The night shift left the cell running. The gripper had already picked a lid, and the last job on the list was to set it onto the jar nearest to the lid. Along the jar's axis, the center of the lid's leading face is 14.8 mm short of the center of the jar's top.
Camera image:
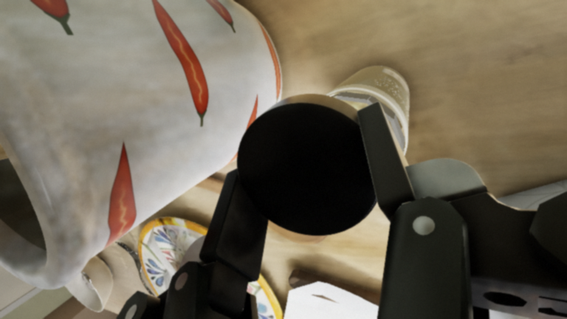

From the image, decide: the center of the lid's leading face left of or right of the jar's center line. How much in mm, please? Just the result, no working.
9.0 mm left
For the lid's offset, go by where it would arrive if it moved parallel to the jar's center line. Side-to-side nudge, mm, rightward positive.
9.0 mm
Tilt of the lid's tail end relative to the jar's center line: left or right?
Right
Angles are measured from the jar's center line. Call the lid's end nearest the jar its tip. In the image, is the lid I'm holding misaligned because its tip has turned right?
No
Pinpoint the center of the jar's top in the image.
(343, 150)
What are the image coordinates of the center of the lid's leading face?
(311, 160)
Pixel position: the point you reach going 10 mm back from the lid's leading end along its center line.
(304, 172)
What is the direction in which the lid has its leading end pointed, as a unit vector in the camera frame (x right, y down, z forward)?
[0.31, -0.41, 0.86]
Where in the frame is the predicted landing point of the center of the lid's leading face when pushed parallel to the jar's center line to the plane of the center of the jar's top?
(322, 147)
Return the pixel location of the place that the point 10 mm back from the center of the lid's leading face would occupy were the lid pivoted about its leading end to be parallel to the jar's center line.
(301, 172)
